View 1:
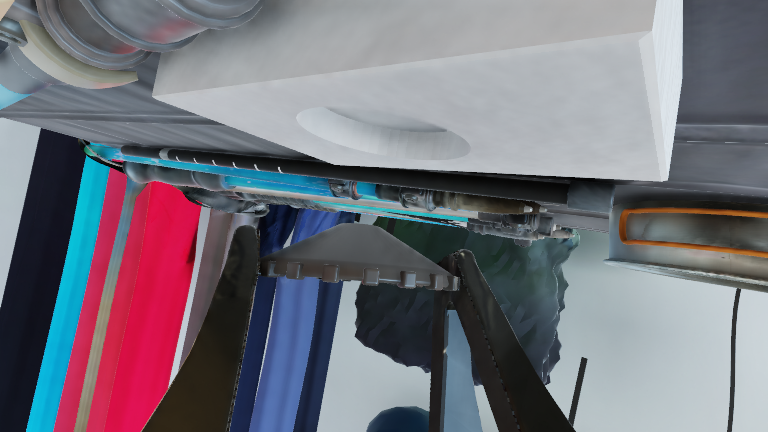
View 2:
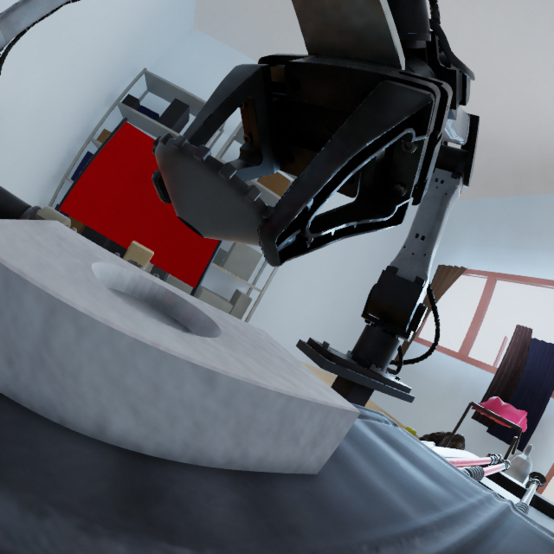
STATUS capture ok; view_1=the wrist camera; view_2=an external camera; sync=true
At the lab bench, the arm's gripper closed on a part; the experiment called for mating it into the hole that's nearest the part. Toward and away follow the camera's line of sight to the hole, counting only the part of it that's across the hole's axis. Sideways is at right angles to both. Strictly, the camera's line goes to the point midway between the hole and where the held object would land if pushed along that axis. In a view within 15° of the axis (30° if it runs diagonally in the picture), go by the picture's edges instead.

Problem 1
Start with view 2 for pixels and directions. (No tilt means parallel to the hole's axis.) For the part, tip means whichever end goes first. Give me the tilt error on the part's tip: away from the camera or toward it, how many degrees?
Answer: Toward the camera, 3°
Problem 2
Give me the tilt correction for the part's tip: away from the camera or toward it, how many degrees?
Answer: Away from the camera, 3°
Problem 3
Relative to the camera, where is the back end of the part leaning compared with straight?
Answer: Away from the camera
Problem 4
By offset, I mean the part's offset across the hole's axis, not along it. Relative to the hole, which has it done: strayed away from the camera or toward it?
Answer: away
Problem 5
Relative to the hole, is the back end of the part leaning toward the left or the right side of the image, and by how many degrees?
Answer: Toward the right side, 8 degrees
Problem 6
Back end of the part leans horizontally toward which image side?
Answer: Right
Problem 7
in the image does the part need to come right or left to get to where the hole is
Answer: right
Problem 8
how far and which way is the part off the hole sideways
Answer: 2 mm left
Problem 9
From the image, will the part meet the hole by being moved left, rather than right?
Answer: No
